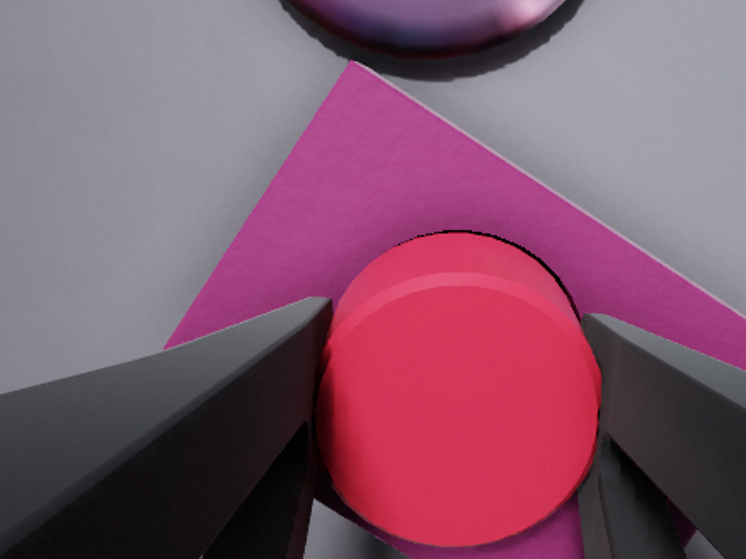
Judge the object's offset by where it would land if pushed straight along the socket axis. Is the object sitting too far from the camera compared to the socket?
No
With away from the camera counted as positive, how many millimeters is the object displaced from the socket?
-1.7 mm
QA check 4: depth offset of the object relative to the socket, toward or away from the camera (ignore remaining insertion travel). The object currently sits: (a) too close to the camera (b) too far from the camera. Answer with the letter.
a
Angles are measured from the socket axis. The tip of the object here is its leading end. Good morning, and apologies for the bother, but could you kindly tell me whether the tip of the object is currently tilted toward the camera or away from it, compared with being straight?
Toward
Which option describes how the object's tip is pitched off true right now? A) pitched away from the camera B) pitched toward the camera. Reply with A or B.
B
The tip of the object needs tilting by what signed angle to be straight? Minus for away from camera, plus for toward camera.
-6°
